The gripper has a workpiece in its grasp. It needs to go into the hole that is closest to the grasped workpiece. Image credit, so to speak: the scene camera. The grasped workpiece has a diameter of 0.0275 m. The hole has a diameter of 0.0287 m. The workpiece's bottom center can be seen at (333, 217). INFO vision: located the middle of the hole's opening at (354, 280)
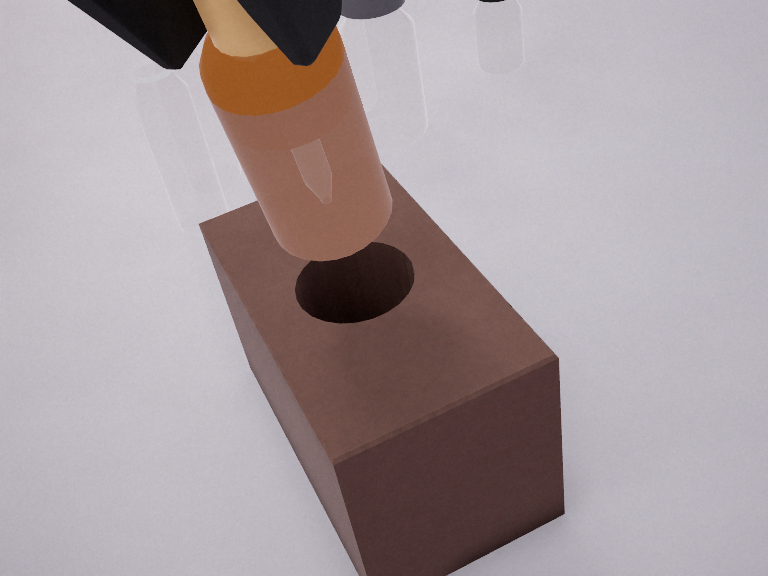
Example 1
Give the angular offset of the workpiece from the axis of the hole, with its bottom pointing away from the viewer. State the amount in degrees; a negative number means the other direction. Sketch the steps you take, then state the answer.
If it were straight, the workpiece would be seen about 53° from end-on
It's seen about 45° from end-on
Its tail end leans 53 - 45 = 8° toward the viewer, so its bottom points away from the viewer
Answer: 8

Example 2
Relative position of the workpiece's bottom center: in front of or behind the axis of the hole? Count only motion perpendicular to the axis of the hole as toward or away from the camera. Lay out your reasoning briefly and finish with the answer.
Bottom at (333, 217), hole at (354, 280)
Gap along the axis ≈ 18.8 mm
Pushed straight in, it lands at (348, 278)
Its miss has a component of 3.0 px away from the viewer
Scale that way ≈ 2.73 px/mm
Offset = 3.0 / 2.73 = 1.1 mm
Answer: behind

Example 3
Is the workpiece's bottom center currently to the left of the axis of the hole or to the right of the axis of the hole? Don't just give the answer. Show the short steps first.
Bottom at (333, 217), hole at (354, 280)
Gap along the axis ≈ 18.8 mm
Pushed straight in, it lands at (348, 278)
Its miss has a component of 5.6 px to the left
Scale that way ≈ 4.2 px/mm
Offset = 5.6 / 4.2 = 1.3 mm
Answer: left

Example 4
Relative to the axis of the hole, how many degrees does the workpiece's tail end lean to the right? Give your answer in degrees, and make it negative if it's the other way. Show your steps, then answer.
Bottom at (333, 217)
30 mm back along its center line: (294, 117)
If it were straight, that would be at (306, 101)
The difference has a component of 15.0 px to the left
At about 4.95 px/mm, that's 15.0 / 4.95 = 3.0 mm
Its tail end leans asin(3.0 / 30) = 6° that way, so its bottom points to the right
Answer: -6
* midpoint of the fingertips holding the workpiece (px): (252, 44)
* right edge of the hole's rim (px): (413, 266)
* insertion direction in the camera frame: [0.15, 0.73, 0.66]
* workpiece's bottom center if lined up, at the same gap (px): (340, 218)
